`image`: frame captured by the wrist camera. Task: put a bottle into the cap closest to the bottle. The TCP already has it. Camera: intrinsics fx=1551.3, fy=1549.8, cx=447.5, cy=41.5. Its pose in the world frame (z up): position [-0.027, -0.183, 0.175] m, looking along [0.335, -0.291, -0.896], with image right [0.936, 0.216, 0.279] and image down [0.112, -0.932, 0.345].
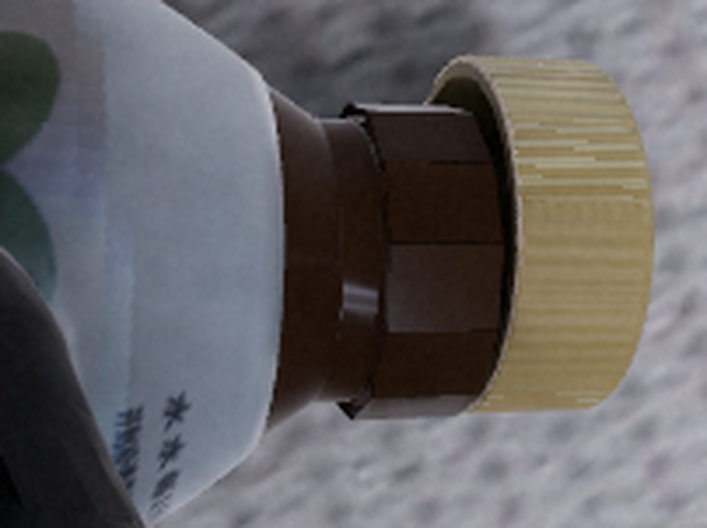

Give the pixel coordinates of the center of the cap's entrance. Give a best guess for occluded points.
[455, 231]
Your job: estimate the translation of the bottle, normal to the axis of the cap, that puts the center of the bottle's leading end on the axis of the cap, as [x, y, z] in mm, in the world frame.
[-0.1, 1.6, -3.1]
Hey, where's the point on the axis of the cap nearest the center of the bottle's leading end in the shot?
[445, 231]
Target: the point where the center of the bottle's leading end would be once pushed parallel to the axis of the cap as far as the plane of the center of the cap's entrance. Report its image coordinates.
[461, 258]
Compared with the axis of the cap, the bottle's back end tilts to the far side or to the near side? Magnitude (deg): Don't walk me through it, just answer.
1 degree to the far side
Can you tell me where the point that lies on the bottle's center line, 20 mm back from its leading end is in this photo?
[265, 258]
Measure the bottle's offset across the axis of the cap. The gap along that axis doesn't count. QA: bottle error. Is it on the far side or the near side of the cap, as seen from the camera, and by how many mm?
Near side, 2.0 mm
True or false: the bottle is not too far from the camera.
True
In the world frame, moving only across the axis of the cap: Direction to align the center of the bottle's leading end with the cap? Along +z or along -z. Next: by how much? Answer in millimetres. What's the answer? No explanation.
3.1 mm -z
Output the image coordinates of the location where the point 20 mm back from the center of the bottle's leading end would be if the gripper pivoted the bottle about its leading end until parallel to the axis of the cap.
[265, 258]
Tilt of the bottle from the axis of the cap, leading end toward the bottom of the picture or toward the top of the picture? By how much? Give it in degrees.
0 degrees
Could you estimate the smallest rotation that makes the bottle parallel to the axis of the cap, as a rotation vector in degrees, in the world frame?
[0, 0, 0]
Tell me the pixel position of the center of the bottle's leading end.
[451, 258]
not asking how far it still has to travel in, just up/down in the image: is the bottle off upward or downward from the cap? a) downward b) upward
a
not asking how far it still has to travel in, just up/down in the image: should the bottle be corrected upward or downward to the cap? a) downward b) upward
b
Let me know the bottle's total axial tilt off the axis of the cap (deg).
1
